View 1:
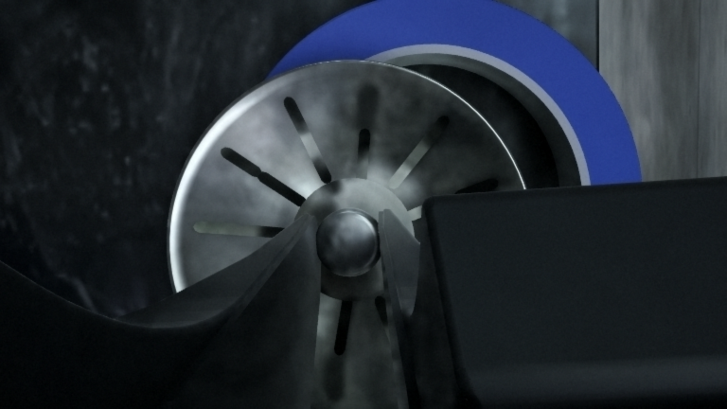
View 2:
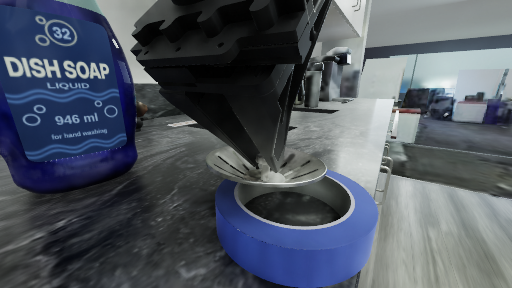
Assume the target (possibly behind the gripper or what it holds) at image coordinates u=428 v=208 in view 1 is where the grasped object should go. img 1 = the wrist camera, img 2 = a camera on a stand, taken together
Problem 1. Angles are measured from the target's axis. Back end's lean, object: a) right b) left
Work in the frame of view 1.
a
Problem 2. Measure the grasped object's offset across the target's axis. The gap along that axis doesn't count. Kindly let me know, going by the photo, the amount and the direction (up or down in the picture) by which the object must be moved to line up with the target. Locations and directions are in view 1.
Up, 7.1 mm
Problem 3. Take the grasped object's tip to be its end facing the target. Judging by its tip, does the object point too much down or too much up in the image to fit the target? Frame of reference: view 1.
down
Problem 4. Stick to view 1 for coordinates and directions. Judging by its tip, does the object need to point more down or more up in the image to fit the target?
up
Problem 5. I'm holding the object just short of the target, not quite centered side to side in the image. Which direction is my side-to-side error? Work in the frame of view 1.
Leftward.
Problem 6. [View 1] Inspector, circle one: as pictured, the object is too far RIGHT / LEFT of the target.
Left
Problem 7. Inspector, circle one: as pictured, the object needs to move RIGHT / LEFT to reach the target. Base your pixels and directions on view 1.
Right
